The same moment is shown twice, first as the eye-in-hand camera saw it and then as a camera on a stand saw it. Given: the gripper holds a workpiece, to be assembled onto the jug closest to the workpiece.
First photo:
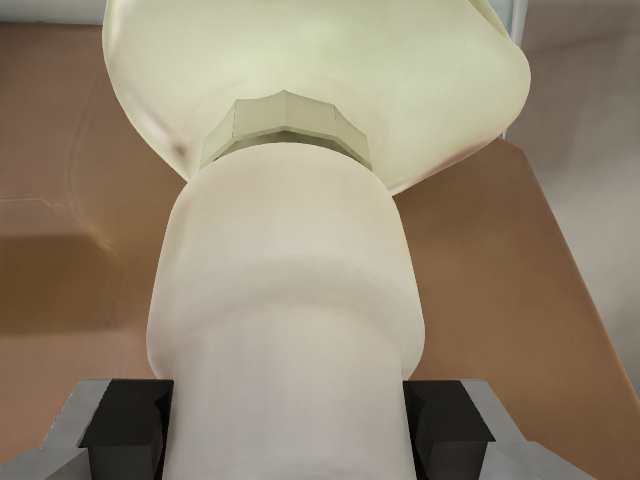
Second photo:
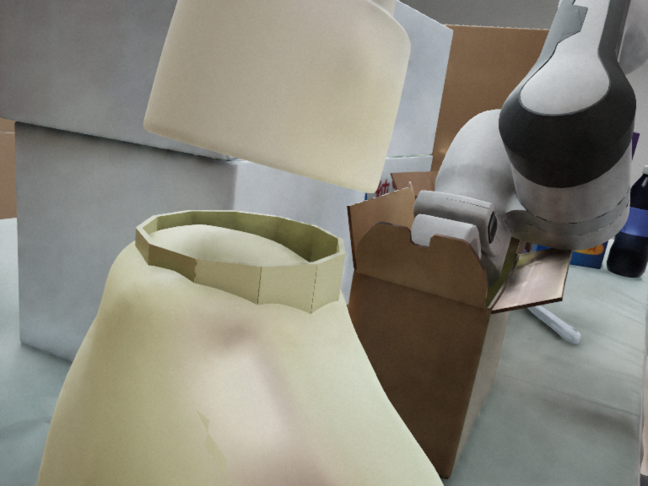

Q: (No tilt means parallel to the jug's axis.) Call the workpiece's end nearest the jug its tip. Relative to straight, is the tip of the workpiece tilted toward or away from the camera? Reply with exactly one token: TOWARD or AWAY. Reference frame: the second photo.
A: TOWARD

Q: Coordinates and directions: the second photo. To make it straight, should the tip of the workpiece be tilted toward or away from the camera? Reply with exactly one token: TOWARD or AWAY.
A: AWAY

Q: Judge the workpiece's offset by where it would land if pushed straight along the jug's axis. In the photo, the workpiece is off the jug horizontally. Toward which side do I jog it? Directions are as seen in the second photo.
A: The left side

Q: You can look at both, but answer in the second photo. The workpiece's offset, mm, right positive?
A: 2.5 mm

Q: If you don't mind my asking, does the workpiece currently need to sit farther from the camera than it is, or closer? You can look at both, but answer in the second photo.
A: closer

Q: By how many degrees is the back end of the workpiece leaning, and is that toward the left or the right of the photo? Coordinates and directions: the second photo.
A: 9°, toward the right.

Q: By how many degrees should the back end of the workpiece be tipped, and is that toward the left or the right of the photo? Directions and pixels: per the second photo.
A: 9°, toward the left.
